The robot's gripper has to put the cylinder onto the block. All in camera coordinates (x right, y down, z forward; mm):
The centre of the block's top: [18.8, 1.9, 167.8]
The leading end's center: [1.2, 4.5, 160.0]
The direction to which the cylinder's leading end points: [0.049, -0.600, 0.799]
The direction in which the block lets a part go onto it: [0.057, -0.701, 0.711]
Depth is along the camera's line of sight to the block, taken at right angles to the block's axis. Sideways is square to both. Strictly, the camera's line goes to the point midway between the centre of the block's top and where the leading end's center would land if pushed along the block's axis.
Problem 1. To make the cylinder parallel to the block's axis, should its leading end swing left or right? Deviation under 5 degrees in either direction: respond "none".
none
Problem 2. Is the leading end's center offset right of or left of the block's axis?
Left
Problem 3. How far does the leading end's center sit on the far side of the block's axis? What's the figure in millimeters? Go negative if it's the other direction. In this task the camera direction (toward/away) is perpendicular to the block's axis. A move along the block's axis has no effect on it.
-4.1
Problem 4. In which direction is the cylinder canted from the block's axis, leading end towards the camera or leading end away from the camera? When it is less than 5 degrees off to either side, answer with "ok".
Away
